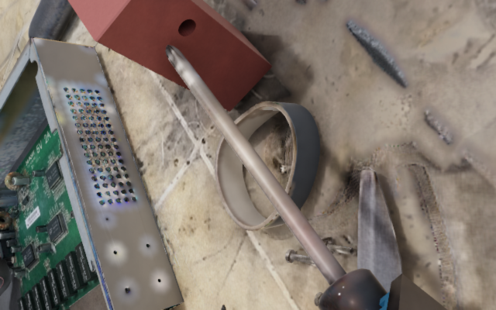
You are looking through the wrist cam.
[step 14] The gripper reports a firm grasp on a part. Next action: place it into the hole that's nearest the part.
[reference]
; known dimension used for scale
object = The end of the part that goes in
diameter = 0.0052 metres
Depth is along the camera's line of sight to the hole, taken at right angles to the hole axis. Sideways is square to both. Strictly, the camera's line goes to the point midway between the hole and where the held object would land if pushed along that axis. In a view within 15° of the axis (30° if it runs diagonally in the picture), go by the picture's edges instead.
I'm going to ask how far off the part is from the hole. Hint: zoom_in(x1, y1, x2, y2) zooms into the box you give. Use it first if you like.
zoom_in(110, 0, 240, 130)
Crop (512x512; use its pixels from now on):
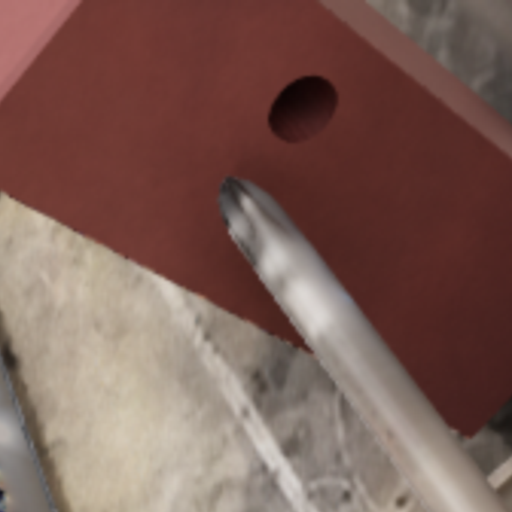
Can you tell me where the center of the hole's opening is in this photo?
[303, 109]
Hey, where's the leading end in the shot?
[226, 180]
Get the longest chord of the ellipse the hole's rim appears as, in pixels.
77 px
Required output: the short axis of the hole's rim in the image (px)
56 px
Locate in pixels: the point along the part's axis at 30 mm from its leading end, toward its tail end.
[388, 403]
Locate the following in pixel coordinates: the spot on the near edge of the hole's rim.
[285, 86]
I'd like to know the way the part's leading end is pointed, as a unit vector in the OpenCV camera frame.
[-0.52, -0.72, 0.47]
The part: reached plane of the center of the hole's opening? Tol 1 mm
no
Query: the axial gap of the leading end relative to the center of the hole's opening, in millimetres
4.2 mm
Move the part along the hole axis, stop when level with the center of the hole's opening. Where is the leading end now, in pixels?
[205, 153]
